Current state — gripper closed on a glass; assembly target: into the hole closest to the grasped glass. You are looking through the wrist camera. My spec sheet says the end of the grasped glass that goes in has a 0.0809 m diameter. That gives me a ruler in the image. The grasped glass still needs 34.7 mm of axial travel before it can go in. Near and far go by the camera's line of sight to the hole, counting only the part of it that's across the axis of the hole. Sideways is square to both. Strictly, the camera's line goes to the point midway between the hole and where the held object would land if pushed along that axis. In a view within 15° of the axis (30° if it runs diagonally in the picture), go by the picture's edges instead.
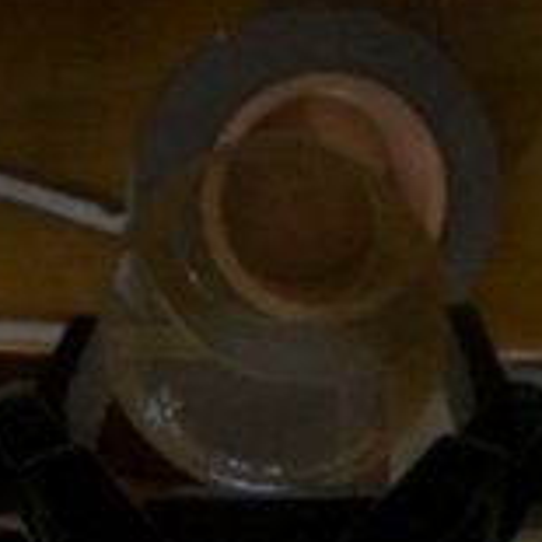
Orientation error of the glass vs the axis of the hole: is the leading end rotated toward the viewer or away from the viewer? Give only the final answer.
away

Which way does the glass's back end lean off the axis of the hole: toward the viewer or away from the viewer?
toward

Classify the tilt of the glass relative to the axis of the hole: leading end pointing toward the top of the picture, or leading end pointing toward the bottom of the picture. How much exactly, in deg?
15° up

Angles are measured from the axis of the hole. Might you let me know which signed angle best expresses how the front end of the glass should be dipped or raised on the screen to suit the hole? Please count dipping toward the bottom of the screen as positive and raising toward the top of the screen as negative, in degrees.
+15°

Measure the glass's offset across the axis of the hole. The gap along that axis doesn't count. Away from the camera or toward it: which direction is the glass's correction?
Away from the camera.

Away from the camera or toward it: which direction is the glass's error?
Toward the camera.

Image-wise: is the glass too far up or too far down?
Too far down

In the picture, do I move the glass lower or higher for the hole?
Move it higher in the picture.

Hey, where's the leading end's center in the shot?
(277, 230)

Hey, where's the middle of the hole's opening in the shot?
(328, 201)

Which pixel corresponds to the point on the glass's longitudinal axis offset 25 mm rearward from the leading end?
(276, 258)

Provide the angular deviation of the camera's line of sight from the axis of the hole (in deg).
18

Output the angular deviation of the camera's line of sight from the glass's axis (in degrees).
19

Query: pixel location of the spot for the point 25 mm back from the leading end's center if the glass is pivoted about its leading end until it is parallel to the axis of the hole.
(295, 244)

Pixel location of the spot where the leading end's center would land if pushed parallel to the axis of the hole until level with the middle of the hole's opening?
(256, 214)
